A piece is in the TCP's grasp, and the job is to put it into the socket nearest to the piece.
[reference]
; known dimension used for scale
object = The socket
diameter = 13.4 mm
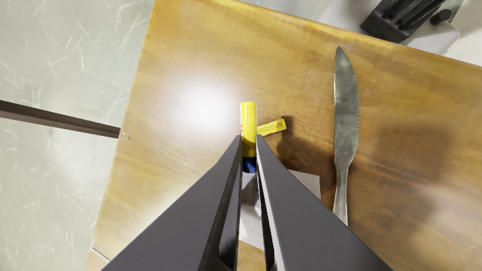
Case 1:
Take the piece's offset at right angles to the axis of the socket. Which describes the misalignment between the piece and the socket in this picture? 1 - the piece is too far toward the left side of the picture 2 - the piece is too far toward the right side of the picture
1

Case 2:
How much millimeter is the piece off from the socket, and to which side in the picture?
5.6 mm to the left

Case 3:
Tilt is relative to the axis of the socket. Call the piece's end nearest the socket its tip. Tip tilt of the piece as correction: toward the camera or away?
As correction, the tip should be tilted 21° away from the camera.

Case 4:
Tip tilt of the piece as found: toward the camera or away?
As found, the tip is tilted 21° toward the camera.

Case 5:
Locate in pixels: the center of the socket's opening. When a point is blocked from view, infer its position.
[259, 184]

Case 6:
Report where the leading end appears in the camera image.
[250, 172]

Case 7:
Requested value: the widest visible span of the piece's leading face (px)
16 px

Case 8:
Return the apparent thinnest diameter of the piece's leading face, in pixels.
5 px

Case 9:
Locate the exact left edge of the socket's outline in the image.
[249, 184]

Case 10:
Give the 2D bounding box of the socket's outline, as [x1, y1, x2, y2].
[249, 177, 269, 192]

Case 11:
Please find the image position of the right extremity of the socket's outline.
[269, 184]

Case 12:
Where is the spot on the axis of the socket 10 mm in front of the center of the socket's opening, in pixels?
[259, 172]

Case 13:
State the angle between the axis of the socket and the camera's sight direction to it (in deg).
45°

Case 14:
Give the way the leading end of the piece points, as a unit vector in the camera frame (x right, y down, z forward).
[0.04, 1.00, 0.09]

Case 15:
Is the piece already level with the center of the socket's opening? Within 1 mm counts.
no

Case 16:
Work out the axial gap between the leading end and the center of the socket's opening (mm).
11.1 mm

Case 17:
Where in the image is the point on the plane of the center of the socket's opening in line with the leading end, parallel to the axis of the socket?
[251, 184]
